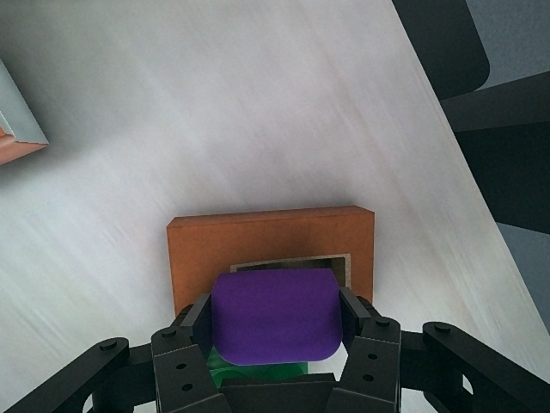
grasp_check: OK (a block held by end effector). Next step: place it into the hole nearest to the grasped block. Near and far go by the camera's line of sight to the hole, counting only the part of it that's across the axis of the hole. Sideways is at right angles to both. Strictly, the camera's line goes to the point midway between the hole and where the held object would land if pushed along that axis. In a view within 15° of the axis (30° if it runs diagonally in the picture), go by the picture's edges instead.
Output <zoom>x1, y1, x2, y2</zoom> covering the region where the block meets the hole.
<zoom>90, 120, 380, 410</zoom>
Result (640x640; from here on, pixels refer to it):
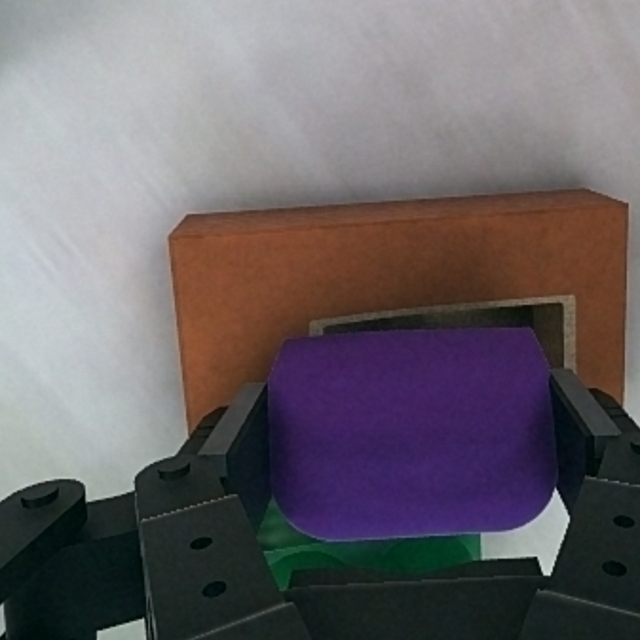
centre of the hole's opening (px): x=449, y=370
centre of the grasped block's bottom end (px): x=410, y=384
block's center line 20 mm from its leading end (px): x=412, y=431
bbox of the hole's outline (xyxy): [322, 300, 564, 443]
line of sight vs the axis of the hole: 28.4 degrees
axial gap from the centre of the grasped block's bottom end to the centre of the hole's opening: 5.1 mm
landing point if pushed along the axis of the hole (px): x=407, y=375
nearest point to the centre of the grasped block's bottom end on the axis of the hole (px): x=453, y=379

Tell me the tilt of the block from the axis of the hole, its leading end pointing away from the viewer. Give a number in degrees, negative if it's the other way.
-1.0

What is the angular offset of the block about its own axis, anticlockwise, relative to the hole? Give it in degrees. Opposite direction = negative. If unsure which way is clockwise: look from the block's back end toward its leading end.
+0.3

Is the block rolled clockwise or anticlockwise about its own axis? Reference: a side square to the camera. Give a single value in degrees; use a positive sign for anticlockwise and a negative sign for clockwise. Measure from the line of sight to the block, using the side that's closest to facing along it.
-0.3

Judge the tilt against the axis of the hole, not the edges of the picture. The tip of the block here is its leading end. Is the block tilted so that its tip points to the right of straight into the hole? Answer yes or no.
yes
